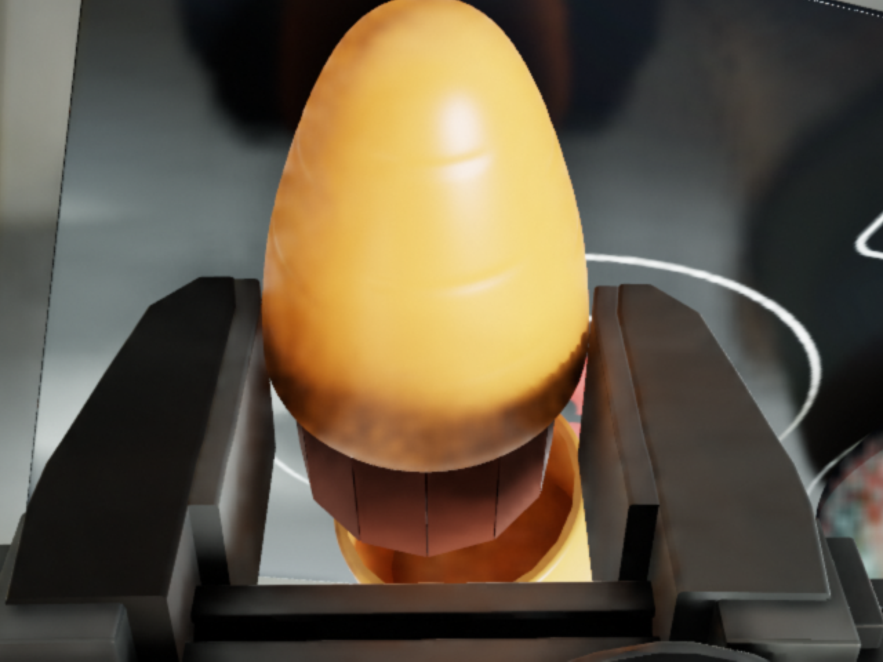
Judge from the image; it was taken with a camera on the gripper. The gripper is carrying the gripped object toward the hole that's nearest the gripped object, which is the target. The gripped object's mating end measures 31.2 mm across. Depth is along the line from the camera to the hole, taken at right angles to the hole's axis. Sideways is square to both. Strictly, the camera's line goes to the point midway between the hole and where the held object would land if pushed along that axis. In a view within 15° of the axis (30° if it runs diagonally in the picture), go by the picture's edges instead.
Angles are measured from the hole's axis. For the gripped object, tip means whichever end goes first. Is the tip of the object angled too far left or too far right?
Too far left

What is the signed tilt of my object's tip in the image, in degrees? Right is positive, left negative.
-13.2°

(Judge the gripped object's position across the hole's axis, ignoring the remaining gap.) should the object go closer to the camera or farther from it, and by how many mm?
farther from the camera, 4 mm

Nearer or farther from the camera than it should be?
nearer
